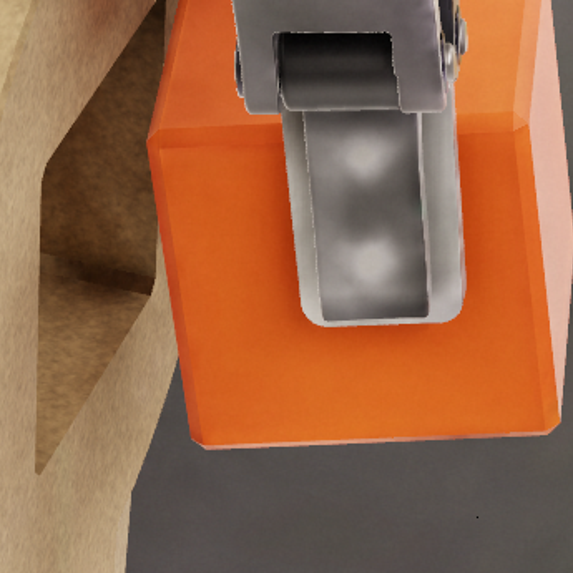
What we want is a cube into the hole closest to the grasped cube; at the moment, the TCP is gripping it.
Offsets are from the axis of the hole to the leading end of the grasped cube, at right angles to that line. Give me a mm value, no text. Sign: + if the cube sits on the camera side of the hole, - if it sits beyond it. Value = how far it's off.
4

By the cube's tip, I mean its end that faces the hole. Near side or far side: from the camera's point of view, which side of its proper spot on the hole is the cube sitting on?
Near side

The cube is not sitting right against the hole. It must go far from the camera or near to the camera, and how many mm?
Far from the camera, by 4 mm.

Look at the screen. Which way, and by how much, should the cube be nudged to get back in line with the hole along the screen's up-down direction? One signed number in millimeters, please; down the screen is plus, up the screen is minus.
+6 mm

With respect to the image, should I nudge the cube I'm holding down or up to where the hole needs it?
down

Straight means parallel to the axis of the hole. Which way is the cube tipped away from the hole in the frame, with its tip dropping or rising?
dropping

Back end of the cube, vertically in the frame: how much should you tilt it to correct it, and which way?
15°, down

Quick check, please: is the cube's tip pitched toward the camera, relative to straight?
Yes

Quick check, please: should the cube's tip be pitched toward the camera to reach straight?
No

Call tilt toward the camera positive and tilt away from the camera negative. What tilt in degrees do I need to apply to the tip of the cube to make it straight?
-5°
